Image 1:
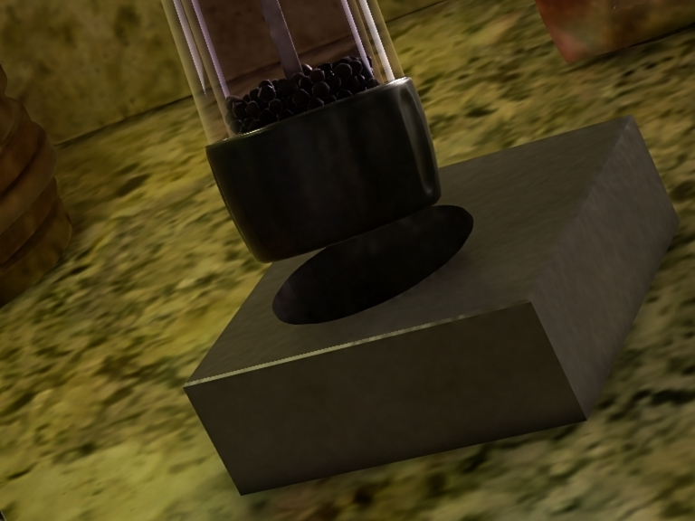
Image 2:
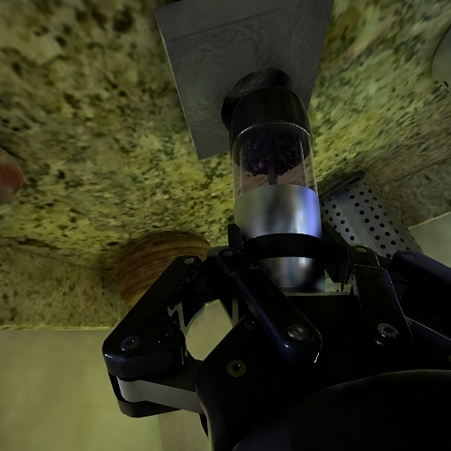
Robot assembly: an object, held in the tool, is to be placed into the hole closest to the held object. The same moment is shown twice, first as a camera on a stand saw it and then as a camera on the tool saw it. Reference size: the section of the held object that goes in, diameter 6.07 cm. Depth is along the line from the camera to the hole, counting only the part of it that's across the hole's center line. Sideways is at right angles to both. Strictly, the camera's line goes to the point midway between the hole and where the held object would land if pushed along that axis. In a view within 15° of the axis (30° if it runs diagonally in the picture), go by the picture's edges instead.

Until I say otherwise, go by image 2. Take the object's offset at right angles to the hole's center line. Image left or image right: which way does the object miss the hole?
Image right

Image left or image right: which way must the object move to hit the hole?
Image left

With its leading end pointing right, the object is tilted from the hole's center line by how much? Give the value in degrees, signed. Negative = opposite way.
17

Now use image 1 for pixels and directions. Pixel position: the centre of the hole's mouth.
x=372, y=263

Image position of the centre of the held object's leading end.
x=350, y=233

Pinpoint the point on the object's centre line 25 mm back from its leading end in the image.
x=320, y=147

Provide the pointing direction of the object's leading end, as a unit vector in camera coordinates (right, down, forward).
[0.33, 0.94, 0.07]

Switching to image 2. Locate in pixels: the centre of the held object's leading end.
x=267, y=115

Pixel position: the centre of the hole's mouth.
x=257, y=106

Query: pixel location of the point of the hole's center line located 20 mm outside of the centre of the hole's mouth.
x=266, y=123

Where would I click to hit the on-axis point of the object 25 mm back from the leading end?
x=269, y=140

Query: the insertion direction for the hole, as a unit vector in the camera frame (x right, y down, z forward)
[-0.29, -0.86, 0.42]

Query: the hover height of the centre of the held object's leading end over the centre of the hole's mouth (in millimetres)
12 mm

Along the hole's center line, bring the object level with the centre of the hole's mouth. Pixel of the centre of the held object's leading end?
x=261, y=104

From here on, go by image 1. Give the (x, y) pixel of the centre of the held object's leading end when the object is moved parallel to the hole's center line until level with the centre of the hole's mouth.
x=368, y=269
